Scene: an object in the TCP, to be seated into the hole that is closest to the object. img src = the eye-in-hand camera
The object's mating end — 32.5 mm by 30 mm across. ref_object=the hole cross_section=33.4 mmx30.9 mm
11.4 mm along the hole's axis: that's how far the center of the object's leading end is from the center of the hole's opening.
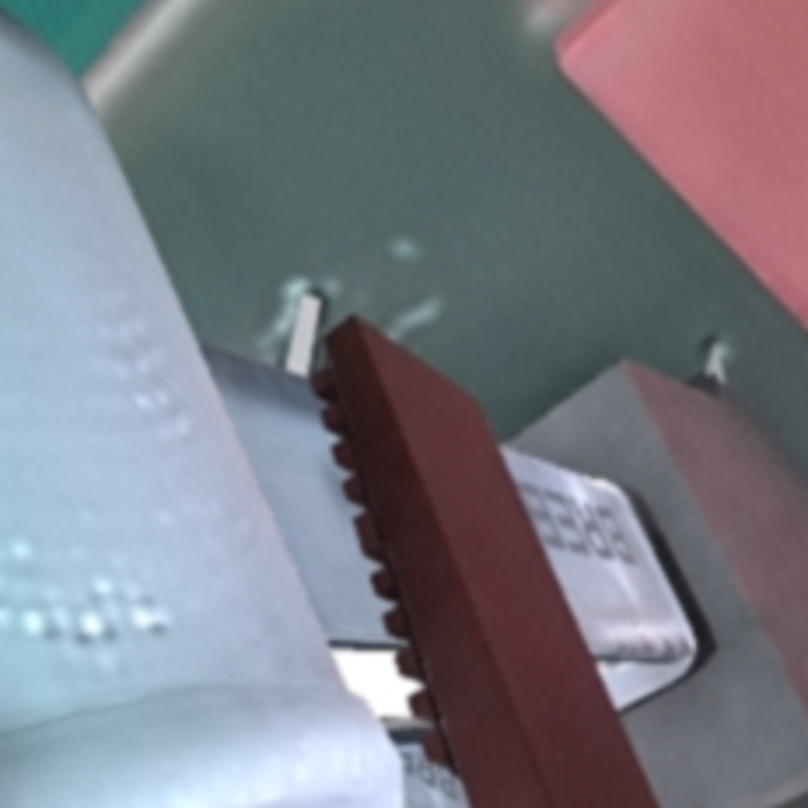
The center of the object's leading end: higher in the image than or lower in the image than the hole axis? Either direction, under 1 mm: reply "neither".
neither
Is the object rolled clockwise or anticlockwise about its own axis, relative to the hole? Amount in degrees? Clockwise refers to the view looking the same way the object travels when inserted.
Clockwise, 1 deg
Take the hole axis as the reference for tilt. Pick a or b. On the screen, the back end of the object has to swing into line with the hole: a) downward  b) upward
a
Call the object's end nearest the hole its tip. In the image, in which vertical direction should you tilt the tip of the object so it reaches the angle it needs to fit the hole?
Up
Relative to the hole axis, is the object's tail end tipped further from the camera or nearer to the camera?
Nearer
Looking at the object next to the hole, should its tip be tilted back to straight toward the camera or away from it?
Its tip should be tilted back toward the camera.
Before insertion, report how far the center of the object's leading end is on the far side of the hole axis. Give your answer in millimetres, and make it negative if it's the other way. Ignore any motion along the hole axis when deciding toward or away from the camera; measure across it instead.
-2
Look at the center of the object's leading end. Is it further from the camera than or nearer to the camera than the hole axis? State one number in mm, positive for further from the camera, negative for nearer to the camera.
-2
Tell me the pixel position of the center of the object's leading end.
(575, 612)
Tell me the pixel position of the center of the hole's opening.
(596, 610)
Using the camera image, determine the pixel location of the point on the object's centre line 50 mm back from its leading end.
(408, 591)
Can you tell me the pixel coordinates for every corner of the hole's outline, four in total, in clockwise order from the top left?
(479, 568), (628, 468), (725, 656), (564, 747)
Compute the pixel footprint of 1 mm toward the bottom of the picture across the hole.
6.3
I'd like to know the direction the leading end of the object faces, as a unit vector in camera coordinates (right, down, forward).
[0.48, 0.01, 0.88]
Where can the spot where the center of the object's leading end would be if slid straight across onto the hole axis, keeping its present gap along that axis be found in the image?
(562, 608)
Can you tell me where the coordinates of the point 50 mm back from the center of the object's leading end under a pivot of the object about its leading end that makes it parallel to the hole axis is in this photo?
(383, 602)
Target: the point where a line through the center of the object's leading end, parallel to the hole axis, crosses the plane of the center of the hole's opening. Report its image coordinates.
(608, 613)
